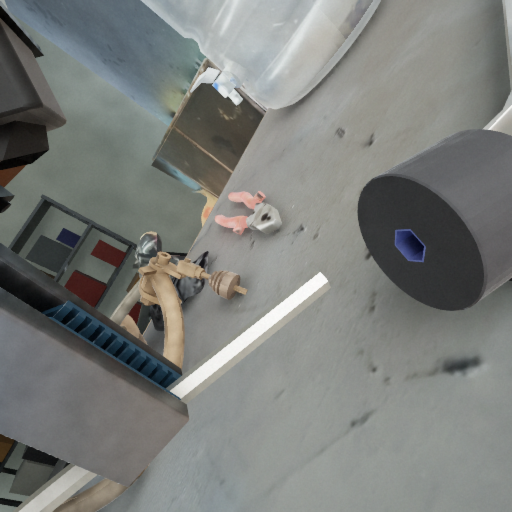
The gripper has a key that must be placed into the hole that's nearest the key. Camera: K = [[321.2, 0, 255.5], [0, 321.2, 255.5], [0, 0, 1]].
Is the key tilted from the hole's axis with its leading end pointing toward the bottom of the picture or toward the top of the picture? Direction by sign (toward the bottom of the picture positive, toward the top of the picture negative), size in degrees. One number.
-7
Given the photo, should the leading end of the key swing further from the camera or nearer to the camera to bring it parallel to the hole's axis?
further
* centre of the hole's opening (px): [409, 245]
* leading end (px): [323, 278]
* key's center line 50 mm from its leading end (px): [193, 384]
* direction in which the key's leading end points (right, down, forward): [0.78, -0.61, 0.12]
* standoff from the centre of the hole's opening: 30.4 mm
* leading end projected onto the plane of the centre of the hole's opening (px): [397, 232]
